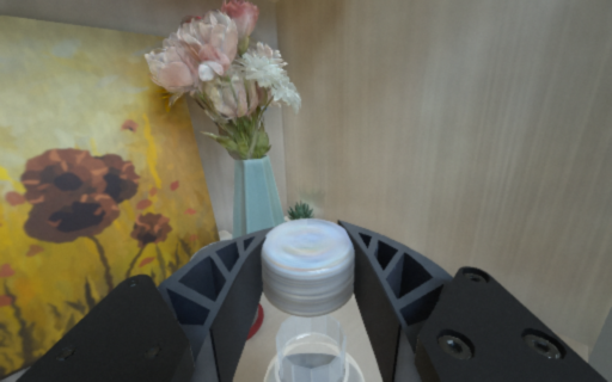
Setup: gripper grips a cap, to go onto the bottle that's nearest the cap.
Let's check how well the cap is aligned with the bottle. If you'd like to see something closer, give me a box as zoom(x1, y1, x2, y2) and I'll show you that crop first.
zoom(220, 142, 460, 382)
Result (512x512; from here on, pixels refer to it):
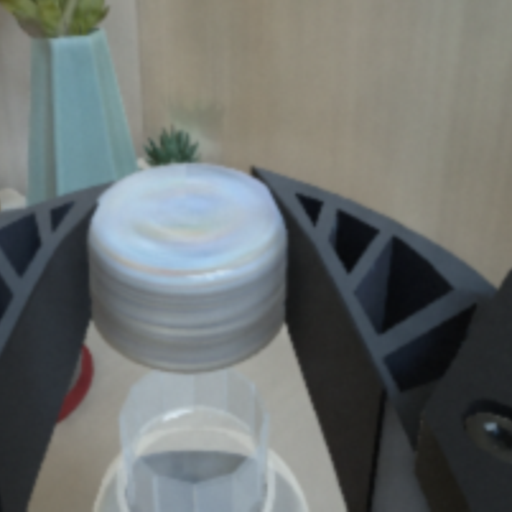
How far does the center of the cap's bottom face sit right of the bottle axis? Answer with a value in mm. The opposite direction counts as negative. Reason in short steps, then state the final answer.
Bottom at (189, 292), bottle at (193, 415)
Gap along the axis ≈ 36.8 mm
Pushed straight on, it lands at (194, 425)
Its miss has a component of 0.1 px right
Scale that way ≈ 4.29 px/mm
Offset = 0.1 / 4.29 = 0.0 mm
So: 0.0
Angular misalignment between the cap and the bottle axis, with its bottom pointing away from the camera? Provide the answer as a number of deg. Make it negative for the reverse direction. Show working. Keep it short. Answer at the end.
Bottom at (189, 292)
20 mm back along its center line: (187, 211)
If it were straight, that would be at (185, 207)
The difference has a component of 3.6 px closer to the camera
At about 2.6 px/mm, that's 3.6 / 2.6 = 1.4 mm
Its top leans asin(1.4 / 20) = 4° that way, so its bottom points farther from the camera
So: 4
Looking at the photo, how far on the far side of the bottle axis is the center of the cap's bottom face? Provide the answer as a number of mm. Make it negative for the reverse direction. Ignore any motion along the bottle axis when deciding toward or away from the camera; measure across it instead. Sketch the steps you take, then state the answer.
Bottom at (189, 292), bottle at (193, 415)
Gap along the axis ≈ 36.8 mm
Pushed straight on, it lands at (194, 425)
Its miss has a component of 10.1 px closer to the camera
Scale that way ≈ 3.78 px/mm
Offset = 10.1 / 3.78 = 2.7 mm
So: -2.7
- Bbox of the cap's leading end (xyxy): [89, 233, 289, 376]
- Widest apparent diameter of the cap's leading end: 200 px
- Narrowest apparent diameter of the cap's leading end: 143 px
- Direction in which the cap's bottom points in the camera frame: [0.02, 0.92, 0.39]
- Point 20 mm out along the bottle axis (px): (190, 347)
